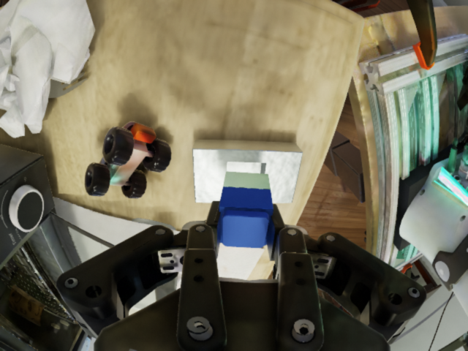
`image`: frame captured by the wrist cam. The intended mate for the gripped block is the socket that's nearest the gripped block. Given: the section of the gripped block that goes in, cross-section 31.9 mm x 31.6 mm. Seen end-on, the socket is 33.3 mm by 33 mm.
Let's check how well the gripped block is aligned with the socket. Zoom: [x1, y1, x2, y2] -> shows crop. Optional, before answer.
[180, 120, 330, 270]
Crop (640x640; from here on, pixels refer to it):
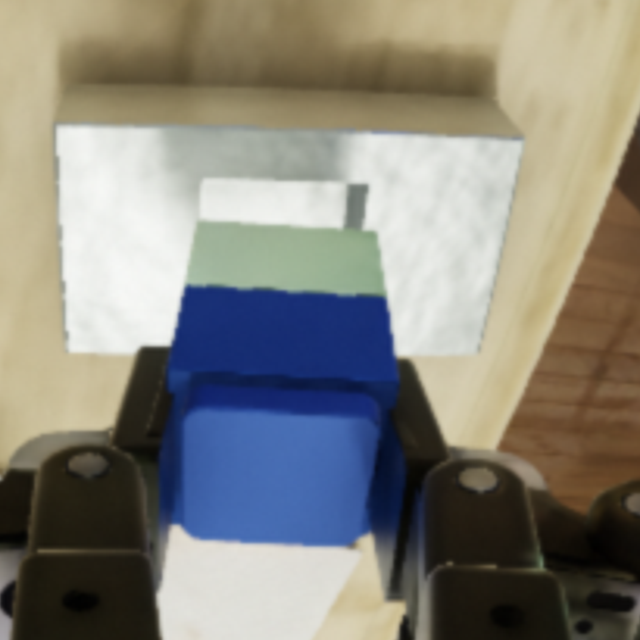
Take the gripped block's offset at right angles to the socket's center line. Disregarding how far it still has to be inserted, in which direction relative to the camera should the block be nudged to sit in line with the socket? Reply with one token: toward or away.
away
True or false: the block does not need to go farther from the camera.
False
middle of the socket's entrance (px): (280, 254)
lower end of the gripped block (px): (281, 300)
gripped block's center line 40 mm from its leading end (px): (280, 454)
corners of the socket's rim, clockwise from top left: (201, 178), (369, 182), (350, 322), (196, 321)
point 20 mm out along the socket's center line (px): (290, 309)
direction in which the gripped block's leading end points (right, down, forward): [0.05, -0.50, 0.87]
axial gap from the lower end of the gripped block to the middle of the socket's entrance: 22 mm
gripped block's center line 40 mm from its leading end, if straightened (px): (308, 451)
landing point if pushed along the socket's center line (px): (271, 241)
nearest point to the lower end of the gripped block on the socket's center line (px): (291, 314)
